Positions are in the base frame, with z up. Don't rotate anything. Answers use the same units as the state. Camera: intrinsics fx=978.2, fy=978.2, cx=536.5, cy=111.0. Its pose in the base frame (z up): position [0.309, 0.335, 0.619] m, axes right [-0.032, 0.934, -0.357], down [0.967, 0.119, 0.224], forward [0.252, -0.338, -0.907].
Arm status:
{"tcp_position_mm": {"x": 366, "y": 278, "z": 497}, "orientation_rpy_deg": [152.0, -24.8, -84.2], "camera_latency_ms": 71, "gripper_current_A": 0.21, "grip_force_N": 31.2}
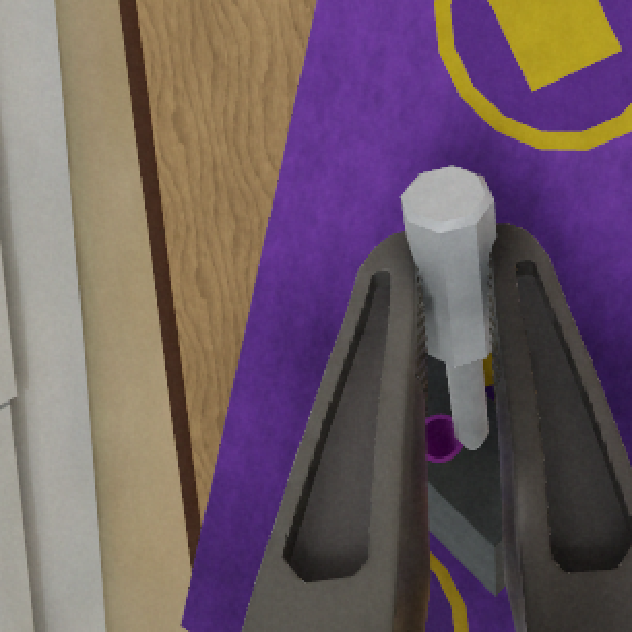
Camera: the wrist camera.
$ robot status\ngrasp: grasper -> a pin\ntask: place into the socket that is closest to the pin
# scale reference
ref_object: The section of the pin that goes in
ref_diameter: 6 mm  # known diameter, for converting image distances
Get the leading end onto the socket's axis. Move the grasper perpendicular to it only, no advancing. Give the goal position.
{"x": 363, "y": 270, "z": 496}
